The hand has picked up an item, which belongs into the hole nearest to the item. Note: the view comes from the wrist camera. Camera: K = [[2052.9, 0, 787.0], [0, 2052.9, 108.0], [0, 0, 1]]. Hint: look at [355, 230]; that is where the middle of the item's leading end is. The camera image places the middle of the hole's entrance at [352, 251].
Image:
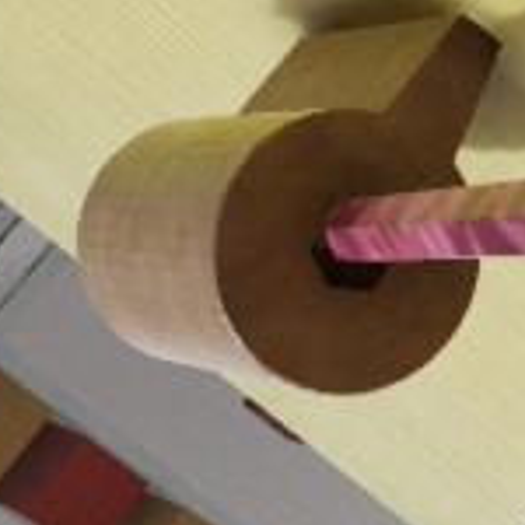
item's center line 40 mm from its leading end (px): [485, 221]
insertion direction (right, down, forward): [-0.57, 0.03, 0.82]
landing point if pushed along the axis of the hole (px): [344, 230]

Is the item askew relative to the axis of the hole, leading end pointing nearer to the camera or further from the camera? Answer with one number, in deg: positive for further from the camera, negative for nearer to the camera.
6.9

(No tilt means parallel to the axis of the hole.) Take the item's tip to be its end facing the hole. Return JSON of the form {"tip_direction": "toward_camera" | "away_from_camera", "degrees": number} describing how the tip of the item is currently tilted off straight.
{"tip_direction": "away_from_camera", "degrees": 6.9}

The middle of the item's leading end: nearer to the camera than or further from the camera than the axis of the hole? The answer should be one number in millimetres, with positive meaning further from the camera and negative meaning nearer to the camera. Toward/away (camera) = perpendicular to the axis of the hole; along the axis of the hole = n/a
-1.2

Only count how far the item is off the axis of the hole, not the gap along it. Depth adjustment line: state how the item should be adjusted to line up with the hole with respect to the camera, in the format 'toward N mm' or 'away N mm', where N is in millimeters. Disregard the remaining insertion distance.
away 1.2 mm
